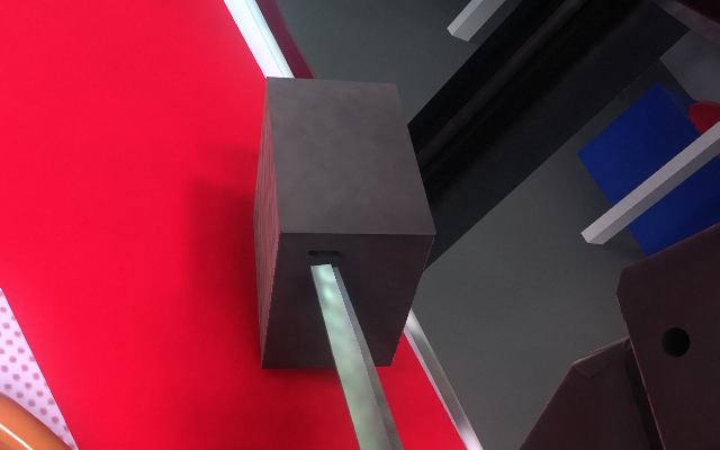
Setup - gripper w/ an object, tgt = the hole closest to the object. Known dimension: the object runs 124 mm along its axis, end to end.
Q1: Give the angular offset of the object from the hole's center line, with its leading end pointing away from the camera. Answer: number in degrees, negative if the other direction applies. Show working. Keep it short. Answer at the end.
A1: If it were straight, the object would be seen about 50° from end-on
It's seen about 55° from end-on
Its back end leans 55 - 50 = 5° further from the camera, so its leading end points nearer to the camera
Answer: -5

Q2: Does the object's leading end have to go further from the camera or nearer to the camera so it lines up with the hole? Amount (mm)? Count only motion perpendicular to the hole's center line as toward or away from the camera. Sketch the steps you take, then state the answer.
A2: Leading end at (323,266), hole at (328,255)
Gap along the axis ≈ 5.0 mm
Pushed straight in, it lands at (321,251)
Its miss has a component of 4.4 px nearer to the camera
Scale that way ≈ 2.64 px/mm
Offset = 4.4 / 2.64 = 1.7 mm
Answer: 1.7 mm further
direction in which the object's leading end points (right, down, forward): [-0.28, -0.75, 0.60]
